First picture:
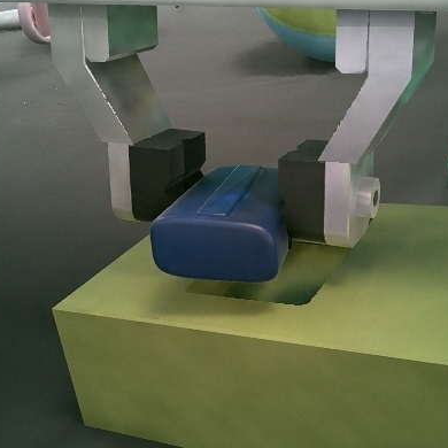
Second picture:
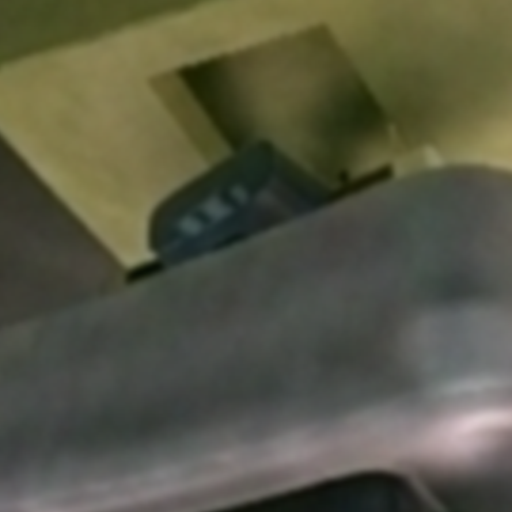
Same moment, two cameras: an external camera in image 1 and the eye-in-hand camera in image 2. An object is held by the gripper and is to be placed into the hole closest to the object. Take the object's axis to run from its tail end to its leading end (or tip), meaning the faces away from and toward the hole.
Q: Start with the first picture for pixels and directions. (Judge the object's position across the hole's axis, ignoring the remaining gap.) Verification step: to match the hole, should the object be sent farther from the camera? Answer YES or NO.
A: YES
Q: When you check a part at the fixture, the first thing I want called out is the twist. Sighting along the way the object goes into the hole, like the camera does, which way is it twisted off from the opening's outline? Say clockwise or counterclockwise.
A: counterclockwise
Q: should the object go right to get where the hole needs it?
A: yes
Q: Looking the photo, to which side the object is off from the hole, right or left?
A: Left
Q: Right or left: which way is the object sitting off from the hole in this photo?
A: left
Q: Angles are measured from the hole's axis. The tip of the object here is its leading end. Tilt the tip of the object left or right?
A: Right
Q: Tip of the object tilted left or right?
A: Left
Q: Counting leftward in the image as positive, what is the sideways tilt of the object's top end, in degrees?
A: -8.1°
